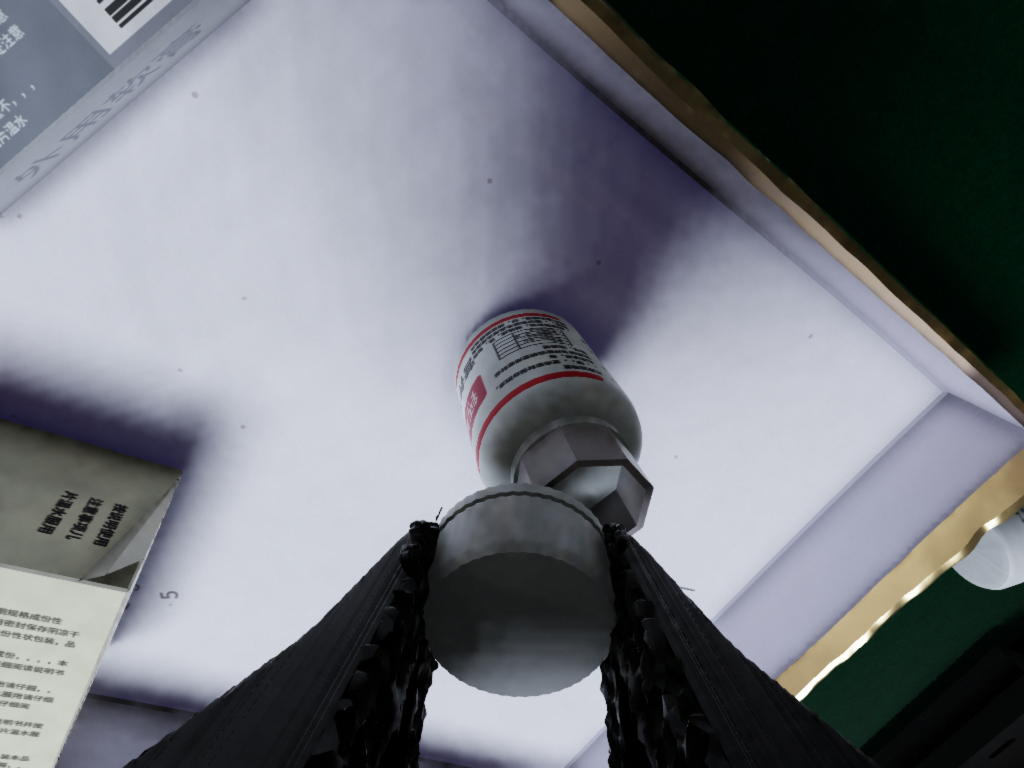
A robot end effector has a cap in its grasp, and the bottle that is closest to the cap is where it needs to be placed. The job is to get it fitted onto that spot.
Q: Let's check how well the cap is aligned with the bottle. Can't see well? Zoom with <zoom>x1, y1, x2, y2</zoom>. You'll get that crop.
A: <zoom>180, 210, 680, 710</zoom>
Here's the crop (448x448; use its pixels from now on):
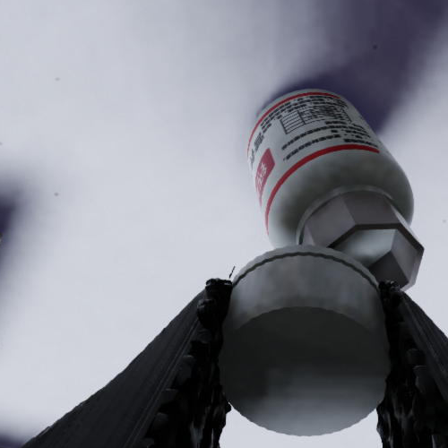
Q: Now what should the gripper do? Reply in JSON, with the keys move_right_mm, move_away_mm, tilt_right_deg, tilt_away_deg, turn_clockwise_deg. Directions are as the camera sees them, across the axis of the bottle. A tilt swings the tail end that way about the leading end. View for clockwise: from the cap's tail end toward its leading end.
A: {"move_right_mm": 14.6, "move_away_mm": 5.0, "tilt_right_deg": 11, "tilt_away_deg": 9, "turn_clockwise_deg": 0}
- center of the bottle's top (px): (368, 269)
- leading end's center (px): (304, 311)
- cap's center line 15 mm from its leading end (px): (303, 374)
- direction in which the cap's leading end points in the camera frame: [0.03, -0.40, 0.92]
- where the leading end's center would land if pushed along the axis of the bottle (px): (295, 280)
